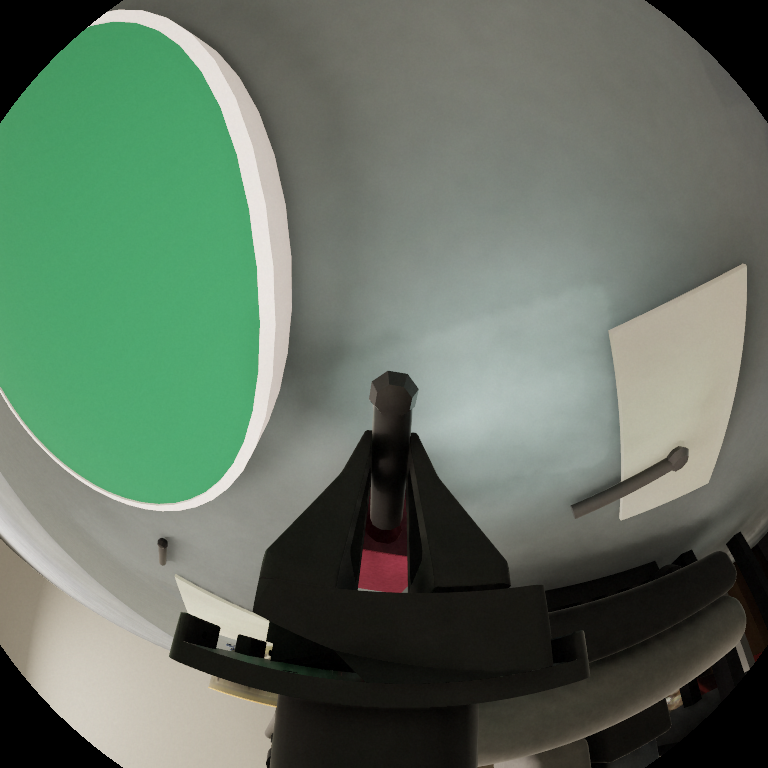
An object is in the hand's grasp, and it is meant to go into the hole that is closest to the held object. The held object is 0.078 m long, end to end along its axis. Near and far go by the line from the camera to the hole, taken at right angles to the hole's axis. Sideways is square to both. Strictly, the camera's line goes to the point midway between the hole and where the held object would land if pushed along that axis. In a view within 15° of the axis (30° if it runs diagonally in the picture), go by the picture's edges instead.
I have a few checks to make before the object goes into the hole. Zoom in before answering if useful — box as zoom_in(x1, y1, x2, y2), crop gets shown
zoom_in(310, 400, 480, 570)
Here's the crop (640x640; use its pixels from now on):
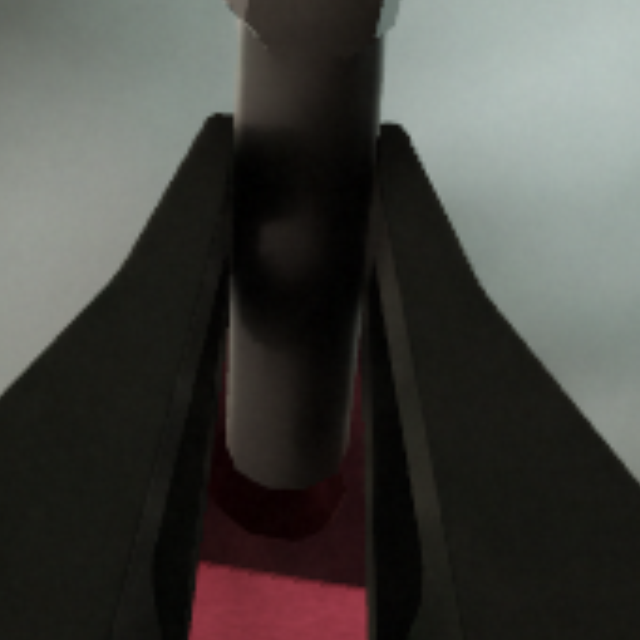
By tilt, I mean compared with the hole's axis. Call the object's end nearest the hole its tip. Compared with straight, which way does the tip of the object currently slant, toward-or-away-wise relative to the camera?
Toward the camera
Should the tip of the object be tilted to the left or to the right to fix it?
The tip should be tilted to the left.
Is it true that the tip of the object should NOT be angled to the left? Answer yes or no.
no
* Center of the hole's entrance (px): (275, 478)
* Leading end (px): (287, 447)
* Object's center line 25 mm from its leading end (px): (297, 305)
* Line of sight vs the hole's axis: 36.6 deg
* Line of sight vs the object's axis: 44.2 deg
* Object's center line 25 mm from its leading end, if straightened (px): (348, 334)
